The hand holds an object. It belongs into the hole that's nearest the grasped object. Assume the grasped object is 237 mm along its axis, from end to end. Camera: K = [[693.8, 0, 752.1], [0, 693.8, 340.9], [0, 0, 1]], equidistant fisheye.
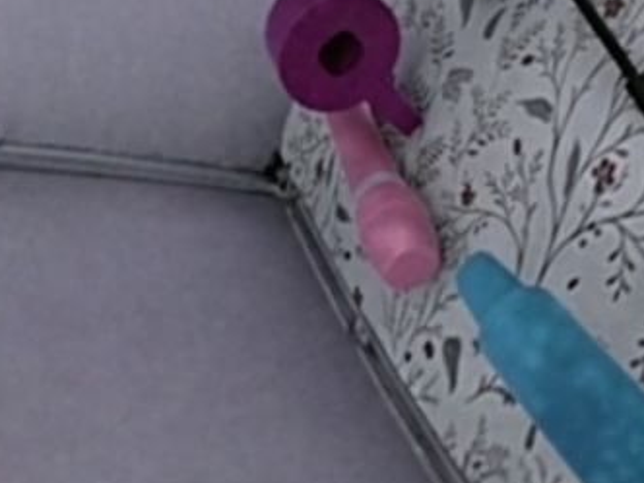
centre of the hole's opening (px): [341, 54]
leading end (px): [474, 269]
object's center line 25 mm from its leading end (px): [504, 306]
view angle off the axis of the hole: 29 degrees
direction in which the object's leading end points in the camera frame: [-0.67, -0.58, 0.46]
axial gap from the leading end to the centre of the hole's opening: 201.8 mm
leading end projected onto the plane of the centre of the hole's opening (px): [326, 59]
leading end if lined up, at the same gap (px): [495, 259]
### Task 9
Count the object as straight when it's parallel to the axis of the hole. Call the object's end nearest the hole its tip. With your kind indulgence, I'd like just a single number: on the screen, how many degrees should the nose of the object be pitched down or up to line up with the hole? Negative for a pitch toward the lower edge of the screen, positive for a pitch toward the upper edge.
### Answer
+7°
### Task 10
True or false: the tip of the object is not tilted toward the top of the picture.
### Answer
True
